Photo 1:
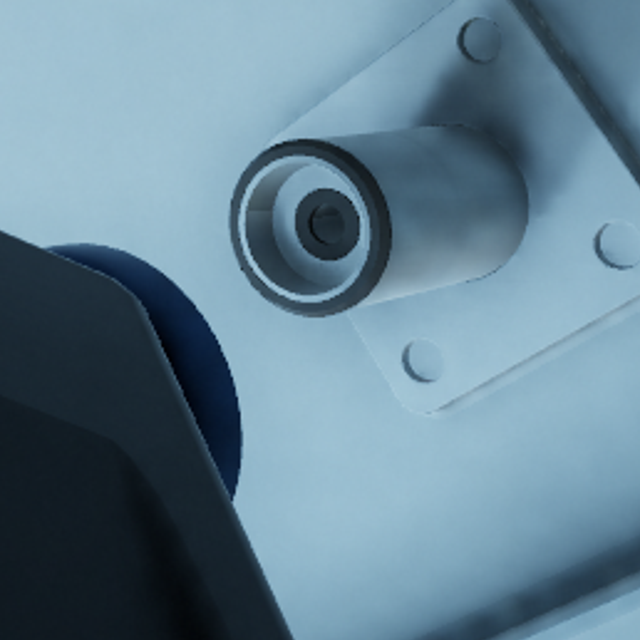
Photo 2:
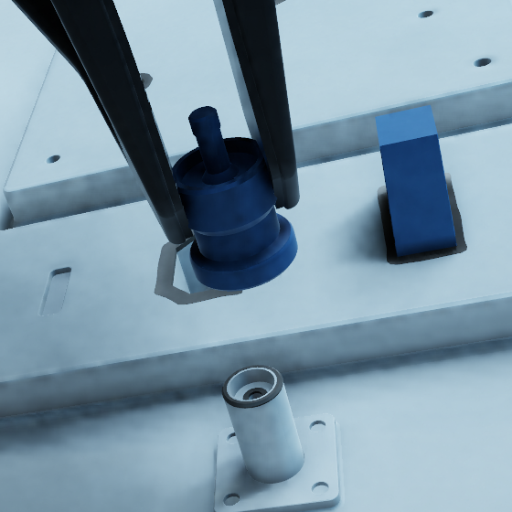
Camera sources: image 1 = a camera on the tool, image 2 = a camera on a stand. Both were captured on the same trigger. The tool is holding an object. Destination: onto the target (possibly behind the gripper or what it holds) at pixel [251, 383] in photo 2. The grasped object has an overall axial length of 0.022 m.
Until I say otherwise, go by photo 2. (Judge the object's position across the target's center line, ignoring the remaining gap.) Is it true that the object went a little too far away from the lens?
Yes
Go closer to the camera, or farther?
Closer.
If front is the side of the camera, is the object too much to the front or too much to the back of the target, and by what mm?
Too much to the back, 4 mm.
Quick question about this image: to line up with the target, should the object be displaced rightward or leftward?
It should be displaced leftward.
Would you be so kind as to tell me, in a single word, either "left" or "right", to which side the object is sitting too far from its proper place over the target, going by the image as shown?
right
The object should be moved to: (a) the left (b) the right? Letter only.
a
